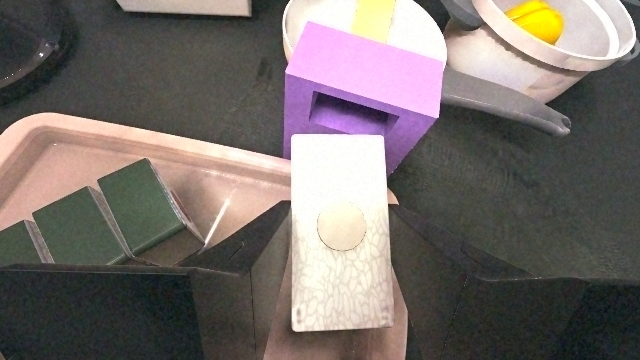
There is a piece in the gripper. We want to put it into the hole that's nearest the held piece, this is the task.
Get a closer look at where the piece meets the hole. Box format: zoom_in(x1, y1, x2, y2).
zoom_in(170, 30, 500, 360)
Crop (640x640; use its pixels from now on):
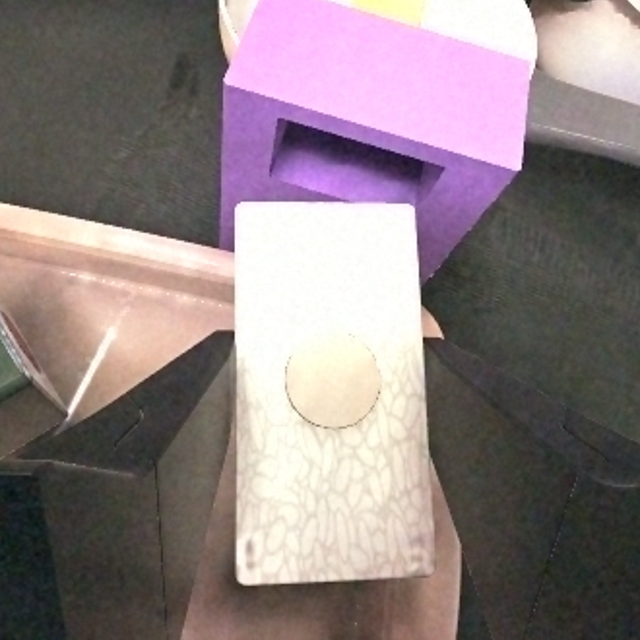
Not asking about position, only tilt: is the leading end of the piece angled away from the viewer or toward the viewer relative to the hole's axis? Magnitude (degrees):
14 degrees toward
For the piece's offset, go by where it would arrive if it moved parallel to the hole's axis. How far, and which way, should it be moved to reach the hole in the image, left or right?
4.0 mm right
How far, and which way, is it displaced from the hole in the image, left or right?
4.0 mm left
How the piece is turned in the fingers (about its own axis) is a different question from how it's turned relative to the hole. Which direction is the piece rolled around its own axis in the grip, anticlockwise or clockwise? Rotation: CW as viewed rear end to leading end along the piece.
clockwise
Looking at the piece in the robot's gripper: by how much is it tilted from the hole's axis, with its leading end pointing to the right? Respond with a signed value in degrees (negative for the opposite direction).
-16
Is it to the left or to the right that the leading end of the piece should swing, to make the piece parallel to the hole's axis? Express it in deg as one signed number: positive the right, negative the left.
16
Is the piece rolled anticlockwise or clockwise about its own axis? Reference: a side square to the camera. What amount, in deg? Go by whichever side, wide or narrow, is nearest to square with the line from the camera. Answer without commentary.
9 degrees clockwise
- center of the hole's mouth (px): (350, 172)
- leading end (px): (319, 217)
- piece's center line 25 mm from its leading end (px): (322, 331)
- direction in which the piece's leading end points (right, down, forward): [-0.02, -0.98, 0.20]
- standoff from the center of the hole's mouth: 14.2 mm
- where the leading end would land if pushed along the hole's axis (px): (333, 168)
